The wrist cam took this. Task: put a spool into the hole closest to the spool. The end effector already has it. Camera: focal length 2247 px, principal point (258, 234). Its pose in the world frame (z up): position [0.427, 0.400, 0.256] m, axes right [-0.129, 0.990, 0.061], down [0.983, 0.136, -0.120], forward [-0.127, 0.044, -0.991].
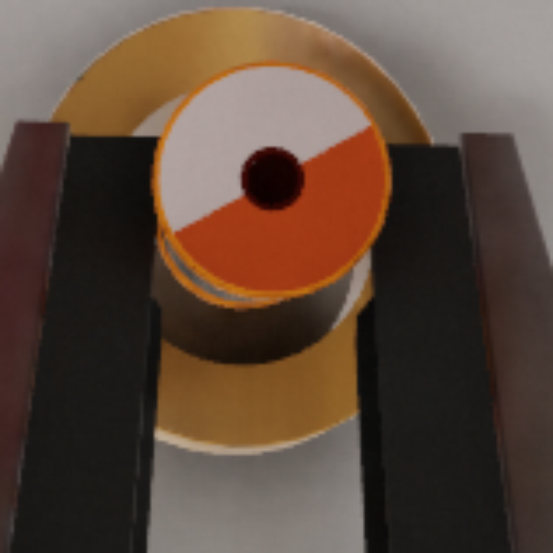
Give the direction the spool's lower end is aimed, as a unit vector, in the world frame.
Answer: [-0.08, 0.01, -1.00]
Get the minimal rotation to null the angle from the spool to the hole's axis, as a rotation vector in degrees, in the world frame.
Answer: [0, -4, 0]
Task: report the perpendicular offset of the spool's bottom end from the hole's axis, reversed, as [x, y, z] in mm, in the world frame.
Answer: [0.0, -0.3, 0.0]
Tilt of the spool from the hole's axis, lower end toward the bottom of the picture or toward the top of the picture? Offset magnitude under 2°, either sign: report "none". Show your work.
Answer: Lower end at (243, 220)
50 mm back along its center line: (267, 186)
If it were straight, that would be at (278, 138)
The difference has a component of 48.0 px toward the bottom of the picture
At about 12.82 px/mm, that's 48.0 / 12.82 = 3.7 mm
Its back end leans asin(3.7 / 50) = 4° that way, so its lower end points toward the top of the picture
=> Up
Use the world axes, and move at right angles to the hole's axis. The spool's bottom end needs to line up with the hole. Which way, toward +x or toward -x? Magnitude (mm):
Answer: 0.0 mm
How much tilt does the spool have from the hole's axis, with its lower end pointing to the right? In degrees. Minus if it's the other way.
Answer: 1
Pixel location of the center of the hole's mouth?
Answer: (238, 224)
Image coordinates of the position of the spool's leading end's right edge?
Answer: (331, 220)
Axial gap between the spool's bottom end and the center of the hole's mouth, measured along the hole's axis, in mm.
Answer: Unclear from nearly end-on: about 0 to 16 mm. A side view would help.
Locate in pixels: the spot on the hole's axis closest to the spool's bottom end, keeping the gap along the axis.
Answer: (240, 219)
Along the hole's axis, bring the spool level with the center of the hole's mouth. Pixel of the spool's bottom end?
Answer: (241, 224)
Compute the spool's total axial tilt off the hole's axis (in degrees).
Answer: 4
